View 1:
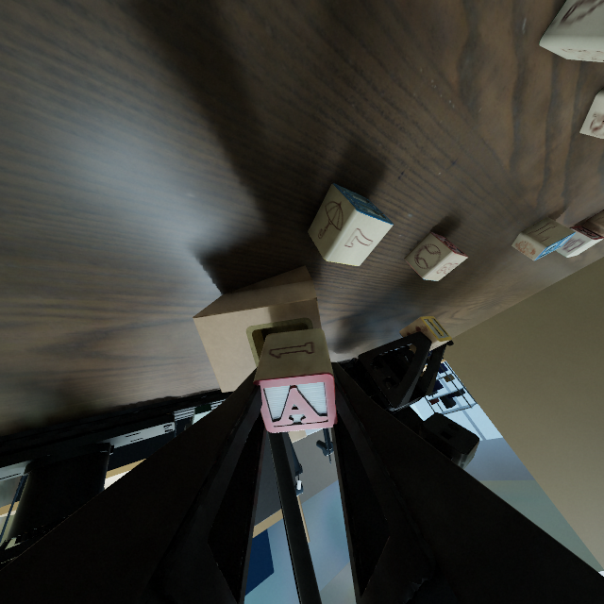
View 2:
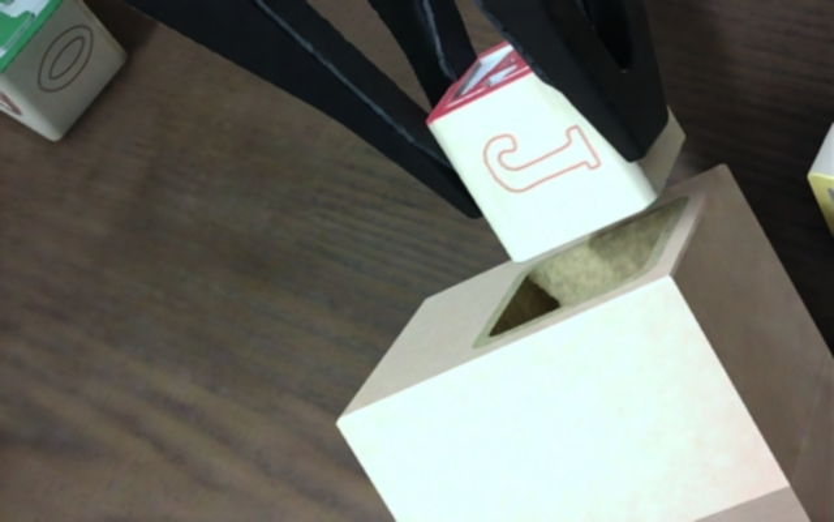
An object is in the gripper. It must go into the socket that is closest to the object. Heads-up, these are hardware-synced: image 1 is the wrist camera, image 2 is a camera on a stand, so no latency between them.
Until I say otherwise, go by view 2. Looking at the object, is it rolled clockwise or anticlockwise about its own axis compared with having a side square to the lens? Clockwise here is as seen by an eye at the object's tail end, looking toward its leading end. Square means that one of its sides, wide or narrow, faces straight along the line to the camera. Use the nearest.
Clockwise

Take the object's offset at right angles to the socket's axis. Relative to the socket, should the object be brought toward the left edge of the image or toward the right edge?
It should be brought toward the left edge.

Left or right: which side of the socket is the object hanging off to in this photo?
right

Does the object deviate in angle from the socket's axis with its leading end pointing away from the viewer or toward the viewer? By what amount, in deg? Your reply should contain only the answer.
Away, 4 degrees

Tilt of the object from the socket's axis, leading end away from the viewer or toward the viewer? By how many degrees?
Away, 4 degrees

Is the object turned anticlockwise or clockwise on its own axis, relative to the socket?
Clockwise

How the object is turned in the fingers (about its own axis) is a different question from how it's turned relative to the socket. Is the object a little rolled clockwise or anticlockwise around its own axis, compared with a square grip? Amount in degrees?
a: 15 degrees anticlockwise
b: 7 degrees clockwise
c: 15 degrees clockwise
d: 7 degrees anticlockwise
d

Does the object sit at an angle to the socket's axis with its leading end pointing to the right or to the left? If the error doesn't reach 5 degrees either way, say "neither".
neither

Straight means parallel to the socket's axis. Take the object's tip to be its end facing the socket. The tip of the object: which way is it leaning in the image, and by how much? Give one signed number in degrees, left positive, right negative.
-2°

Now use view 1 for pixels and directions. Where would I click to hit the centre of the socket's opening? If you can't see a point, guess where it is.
(284, 350)

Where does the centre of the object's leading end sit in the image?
(297, 354)

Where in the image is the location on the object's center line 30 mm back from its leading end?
(297, 405)

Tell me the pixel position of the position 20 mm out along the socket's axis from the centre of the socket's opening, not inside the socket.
(280, 374)

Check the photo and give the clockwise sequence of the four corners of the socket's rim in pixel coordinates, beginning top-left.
(250, 330), (306, 321), (315, 369), (263, 376)

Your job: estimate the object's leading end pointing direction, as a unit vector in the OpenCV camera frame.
[-0.01, -0.40, 0.92]

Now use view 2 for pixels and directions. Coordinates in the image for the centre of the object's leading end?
(601, 199)

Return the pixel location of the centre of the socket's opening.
(582, 270)

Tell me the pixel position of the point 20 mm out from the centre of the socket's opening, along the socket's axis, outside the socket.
(527, 176)

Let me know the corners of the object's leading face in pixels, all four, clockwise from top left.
(551, 194), (689, 132), (656, 205), (510, 269)

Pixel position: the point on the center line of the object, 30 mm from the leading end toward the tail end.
(515, 58)

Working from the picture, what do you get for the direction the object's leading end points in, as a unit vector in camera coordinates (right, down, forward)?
[0.52, 0.81, 0.27]

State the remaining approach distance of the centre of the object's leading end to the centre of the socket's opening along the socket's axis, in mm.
10 mm

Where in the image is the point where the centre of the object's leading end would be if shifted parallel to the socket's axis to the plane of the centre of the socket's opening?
(628, 246)

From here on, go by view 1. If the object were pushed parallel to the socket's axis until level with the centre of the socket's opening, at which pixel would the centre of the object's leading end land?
(298, 344)

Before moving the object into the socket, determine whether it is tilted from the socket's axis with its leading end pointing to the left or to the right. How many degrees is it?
Left, 1 degree

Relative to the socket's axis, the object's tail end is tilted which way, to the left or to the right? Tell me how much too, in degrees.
Right, 1 degree
